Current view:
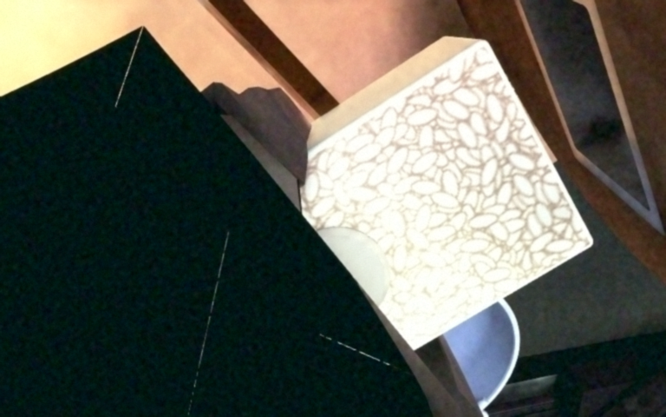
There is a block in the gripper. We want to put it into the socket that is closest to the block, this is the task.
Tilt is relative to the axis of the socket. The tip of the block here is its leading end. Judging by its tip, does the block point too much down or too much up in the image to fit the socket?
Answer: up
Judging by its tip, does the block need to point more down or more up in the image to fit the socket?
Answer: down
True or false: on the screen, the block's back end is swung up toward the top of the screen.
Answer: False
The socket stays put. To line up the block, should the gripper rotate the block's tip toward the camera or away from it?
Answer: Rotate the tip 2° toward the camera.
